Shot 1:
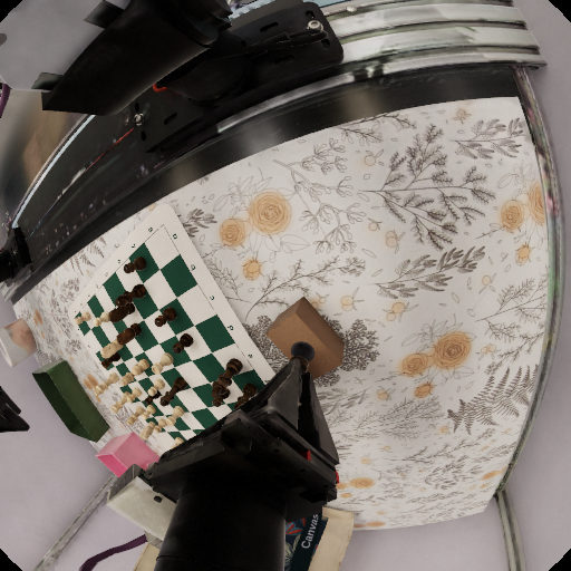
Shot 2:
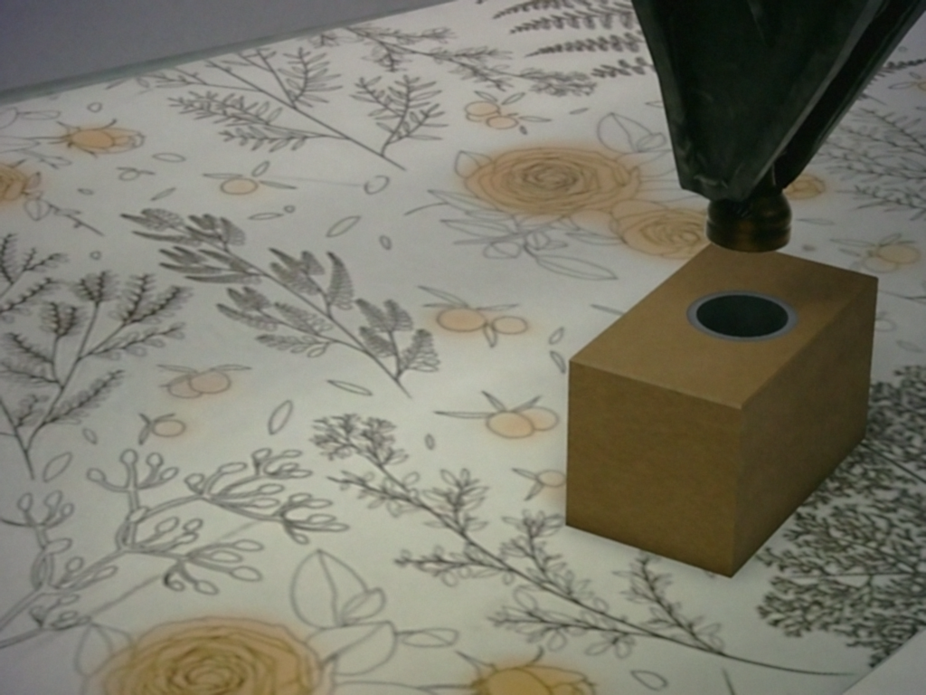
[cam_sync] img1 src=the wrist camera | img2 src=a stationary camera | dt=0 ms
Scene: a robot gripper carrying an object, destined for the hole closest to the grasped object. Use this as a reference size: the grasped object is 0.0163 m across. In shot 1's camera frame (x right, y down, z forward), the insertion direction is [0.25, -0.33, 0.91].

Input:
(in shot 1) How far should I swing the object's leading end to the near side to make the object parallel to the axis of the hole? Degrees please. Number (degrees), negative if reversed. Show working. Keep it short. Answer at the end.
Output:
Leading end at (298, 363)
10 mm back along its center line: (296, 371)
If it were straight, that would be at (295, 370)
The difference has a component of 0.3 px to the far side
At about 0.98 px/mm, that's 0.3 / 0.98 = 0.3 mm
Its back end leans asin(0.3 / 10) = 2° that way, so its leading end points to the near side
Answer: -2

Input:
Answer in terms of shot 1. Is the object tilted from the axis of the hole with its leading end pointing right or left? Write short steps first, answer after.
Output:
Leading end at (298, 363)
10 mm back along its center line: (296, 371)
If it were straight, that would be at (295, 370)
The difference has a component of 0.7 px right
At about 1.29 px/mm, that's 0.7 / 1.29 = 0.5 mm
Its back end leans asin(0.5 / 10) = 3° that way, so its leading end points left
Answer: Left

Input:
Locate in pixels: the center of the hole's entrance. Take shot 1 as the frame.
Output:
(302, 352)

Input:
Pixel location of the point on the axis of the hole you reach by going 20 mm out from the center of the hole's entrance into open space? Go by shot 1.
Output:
(297, 365)

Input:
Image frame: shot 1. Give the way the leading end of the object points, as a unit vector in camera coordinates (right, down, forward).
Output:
[0.21, -0.37, 0.90]

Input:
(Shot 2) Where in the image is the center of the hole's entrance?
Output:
(742, 315)

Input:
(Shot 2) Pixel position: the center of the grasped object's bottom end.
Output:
(747, 237)

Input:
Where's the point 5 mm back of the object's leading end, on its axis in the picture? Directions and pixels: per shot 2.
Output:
(749, 212)

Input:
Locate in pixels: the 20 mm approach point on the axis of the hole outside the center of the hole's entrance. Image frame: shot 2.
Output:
(747, 221)

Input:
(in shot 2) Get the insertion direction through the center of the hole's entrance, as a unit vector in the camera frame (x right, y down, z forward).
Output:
[0.00, 0.88, 0.47]

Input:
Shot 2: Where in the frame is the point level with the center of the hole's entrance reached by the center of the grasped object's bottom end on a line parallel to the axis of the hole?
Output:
(743, 315)

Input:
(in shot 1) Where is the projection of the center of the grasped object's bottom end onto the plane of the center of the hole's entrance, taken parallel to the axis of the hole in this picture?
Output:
(302, 352)

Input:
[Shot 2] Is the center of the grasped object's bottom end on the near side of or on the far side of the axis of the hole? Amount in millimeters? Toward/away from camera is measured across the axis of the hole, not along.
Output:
Far side, 0.1 mm

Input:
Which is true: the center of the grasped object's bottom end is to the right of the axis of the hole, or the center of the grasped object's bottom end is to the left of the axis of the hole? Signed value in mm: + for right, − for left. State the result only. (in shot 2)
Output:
0.2
